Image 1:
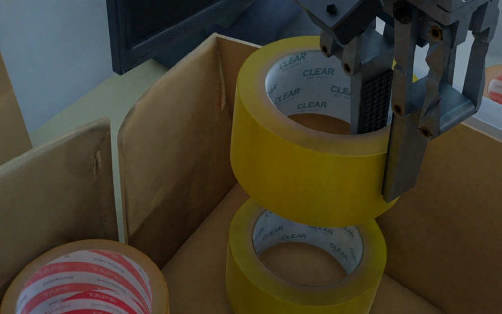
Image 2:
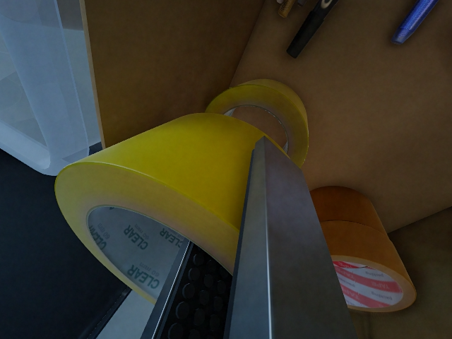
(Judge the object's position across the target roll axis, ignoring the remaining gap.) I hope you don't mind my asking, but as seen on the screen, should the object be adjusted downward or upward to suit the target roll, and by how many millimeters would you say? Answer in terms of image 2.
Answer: Upward, 5 mm
